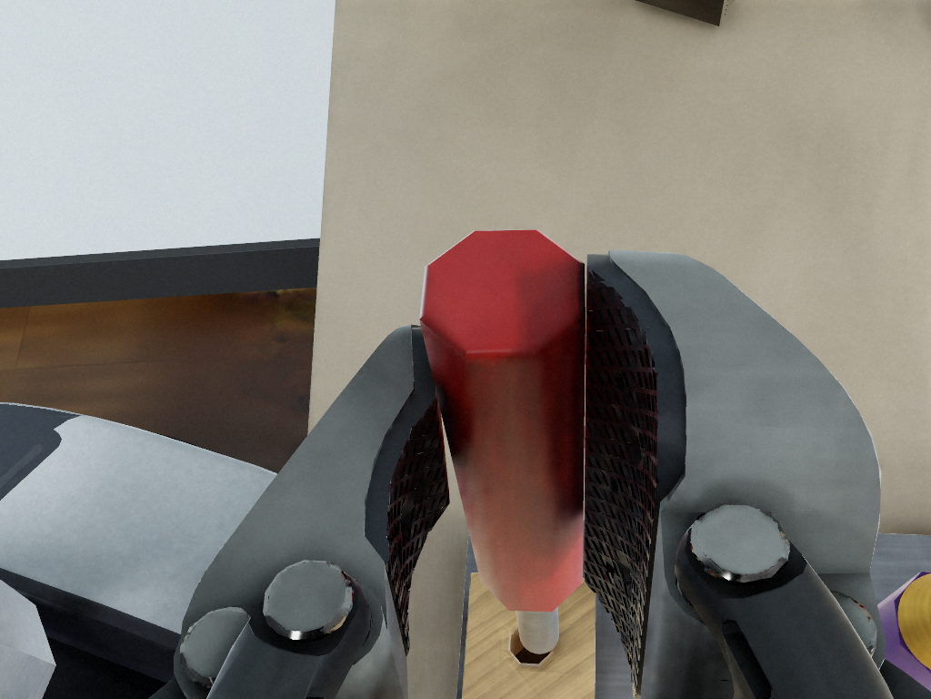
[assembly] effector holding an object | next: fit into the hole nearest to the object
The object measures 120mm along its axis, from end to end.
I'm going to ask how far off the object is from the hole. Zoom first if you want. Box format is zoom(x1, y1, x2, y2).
zoom(460, 519, 640, 699)
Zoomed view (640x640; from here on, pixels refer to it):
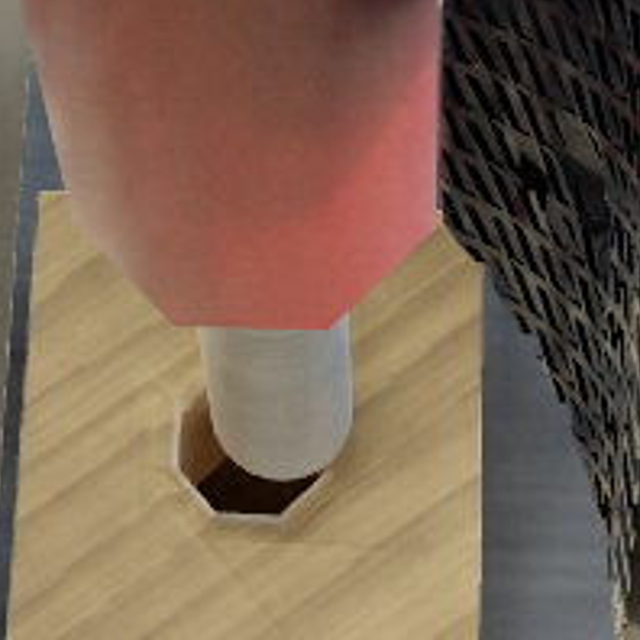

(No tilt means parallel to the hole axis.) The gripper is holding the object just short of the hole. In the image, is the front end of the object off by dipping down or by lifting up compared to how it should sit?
down

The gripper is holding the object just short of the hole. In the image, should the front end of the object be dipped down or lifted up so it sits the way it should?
up

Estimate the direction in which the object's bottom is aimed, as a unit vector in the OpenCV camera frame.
[0.10, 0.57, 0.82]

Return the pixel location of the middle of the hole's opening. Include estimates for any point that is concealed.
(249, 429)

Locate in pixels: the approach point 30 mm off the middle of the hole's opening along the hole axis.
(234, 327)

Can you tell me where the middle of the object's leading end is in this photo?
(281, 412)

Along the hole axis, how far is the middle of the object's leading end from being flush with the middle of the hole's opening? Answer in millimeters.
Can't tell exactly when looking along the axis: probably 12 to 35 mm. A side view would settle it.

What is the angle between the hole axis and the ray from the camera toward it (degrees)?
11°

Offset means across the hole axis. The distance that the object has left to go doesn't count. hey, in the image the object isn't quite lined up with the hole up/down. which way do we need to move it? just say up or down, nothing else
up

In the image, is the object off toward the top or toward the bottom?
Bottom

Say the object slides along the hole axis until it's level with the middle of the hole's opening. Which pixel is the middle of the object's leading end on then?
(287, 466)
